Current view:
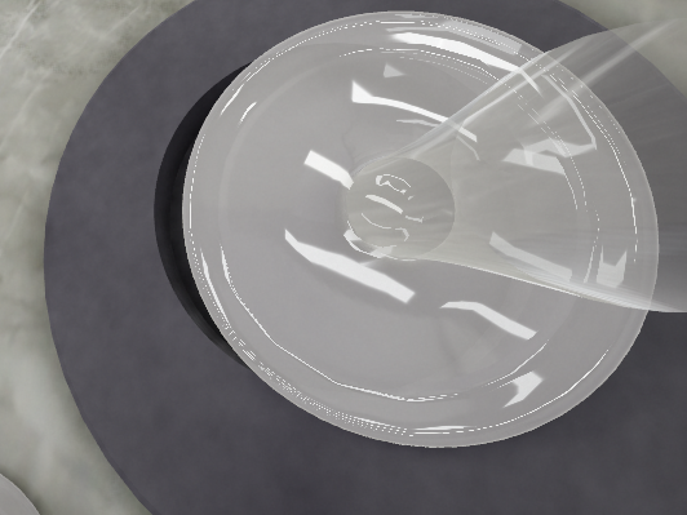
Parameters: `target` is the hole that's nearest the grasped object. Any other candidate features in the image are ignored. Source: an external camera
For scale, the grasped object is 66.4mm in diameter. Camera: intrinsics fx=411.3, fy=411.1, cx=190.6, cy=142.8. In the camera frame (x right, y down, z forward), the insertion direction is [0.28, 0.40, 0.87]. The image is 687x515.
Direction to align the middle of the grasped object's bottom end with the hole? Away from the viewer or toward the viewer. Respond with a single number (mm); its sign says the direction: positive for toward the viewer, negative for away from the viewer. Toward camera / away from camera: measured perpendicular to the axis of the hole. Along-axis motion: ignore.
-3.4
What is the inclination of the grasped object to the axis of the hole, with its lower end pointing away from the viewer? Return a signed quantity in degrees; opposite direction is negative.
14
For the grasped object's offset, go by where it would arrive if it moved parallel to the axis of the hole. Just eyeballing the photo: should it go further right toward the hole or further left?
It should go further left.
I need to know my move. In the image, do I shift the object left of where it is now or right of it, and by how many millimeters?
Left of it, 9.8 mm
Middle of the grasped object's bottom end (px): (380, 209)
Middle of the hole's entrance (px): (322, 190)
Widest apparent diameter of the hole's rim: 392 px
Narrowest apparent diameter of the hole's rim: 352 px
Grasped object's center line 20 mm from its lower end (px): (401, 205)
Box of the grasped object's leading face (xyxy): [185, 17, 646, 439]
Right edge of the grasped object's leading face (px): (647, 268)
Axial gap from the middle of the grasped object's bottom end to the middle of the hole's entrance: 7.9 mm
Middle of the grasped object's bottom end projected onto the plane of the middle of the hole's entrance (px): (375, 220)
